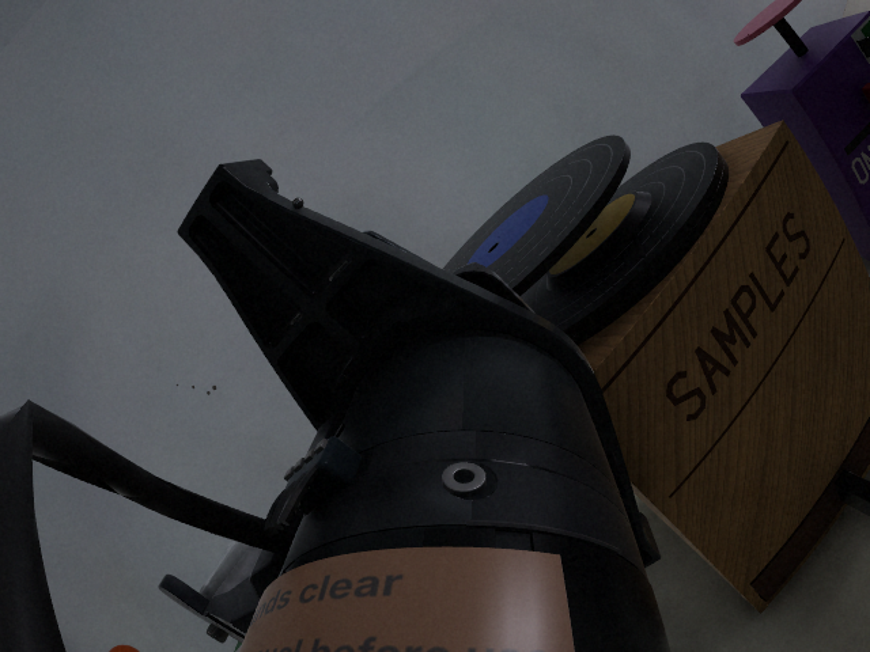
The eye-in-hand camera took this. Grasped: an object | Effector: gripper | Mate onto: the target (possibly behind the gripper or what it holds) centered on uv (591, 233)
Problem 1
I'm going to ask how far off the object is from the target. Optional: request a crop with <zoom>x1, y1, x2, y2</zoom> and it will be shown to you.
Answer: <zoom>370, 110, 710, 450</zoom>
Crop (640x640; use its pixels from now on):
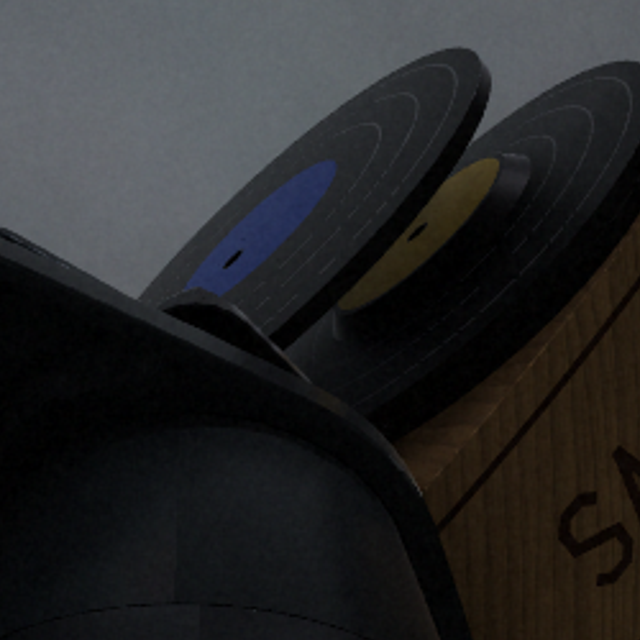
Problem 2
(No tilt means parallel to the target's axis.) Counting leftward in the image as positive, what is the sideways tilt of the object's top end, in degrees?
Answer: -2°
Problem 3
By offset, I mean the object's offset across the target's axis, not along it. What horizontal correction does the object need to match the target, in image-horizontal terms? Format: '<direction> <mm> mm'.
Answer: right 31.9 mm
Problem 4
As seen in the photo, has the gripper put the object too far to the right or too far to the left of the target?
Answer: It has put it too far to the left.
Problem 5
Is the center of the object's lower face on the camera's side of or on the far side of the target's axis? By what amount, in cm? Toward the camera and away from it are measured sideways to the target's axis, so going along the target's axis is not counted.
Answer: Unclear from this view: probably between 0.20 cm to the camera's side and 1.10 cm to the far side. I'd look again from closer, or from another side.
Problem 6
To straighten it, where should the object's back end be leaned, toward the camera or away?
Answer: It should be leaned away from the camera.
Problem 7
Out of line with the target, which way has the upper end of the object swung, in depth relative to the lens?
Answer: Toward the lens
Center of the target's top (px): (417,232)
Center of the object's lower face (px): (264,245)
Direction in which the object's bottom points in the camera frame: [0.72, 0.66, 0.23]
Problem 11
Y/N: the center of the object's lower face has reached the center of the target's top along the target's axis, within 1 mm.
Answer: No
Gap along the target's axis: 2.54 cm
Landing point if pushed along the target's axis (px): (330,312)
